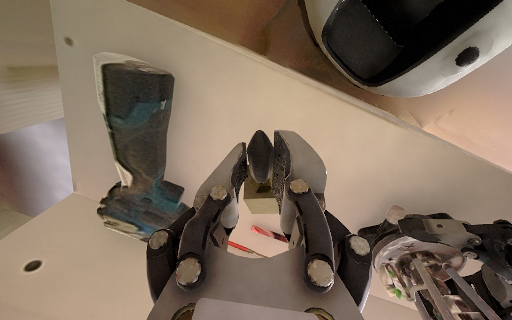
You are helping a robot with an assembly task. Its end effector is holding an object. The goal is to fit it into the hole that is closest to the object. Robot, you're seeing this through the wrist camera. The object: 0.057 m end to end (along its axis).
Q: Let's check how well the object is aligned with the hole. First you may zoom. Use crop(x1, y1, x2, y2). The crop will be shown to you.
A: crop(210, 120, 310, 220)
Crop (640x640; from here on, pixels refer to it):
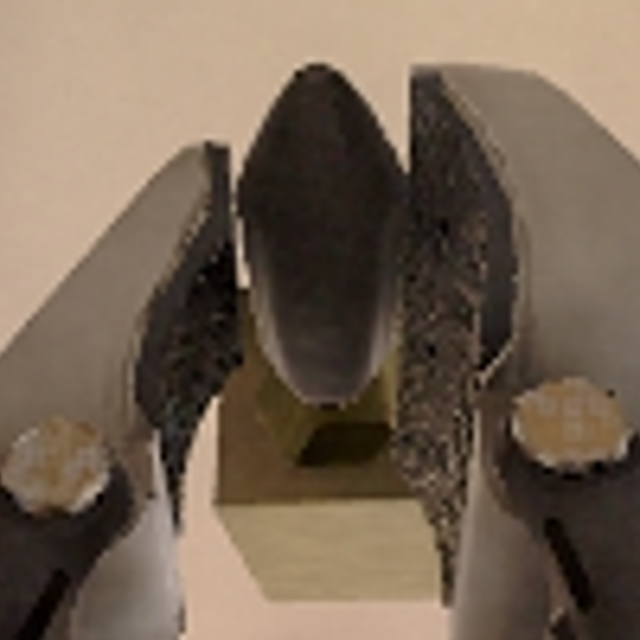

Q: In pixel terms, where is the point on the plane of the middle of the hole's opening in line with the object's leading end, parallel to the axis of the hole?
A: [331, 402]

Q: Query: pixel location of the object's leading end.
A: [329, 394]

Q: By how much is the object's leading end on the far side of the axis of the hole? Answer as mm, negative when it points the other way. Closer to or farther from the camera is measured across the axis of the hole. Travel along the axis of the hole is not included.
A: -1

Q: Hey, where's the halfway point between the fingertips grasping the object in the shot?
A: [321, 158]

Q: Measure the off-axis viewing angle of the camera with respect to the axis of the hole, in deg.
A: 25

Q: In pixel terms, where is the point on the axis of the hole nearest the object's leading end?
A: [329, 390]

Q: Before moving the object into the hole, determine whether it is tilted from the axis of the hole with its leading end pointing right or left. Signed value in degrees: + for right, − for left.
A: -8

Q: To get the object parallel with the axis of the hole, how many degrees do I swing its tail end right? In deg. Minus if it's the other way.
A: -8

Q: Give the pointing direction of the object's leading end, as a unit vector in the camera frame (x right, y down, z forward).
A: [0.04, 0.65, 0.76]

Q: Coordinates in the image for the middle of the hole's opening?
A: [331, 398]

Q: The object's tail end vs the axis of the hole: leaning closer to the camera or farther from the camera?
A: farther

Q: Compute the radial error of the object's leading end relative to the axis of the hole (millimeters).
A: 1
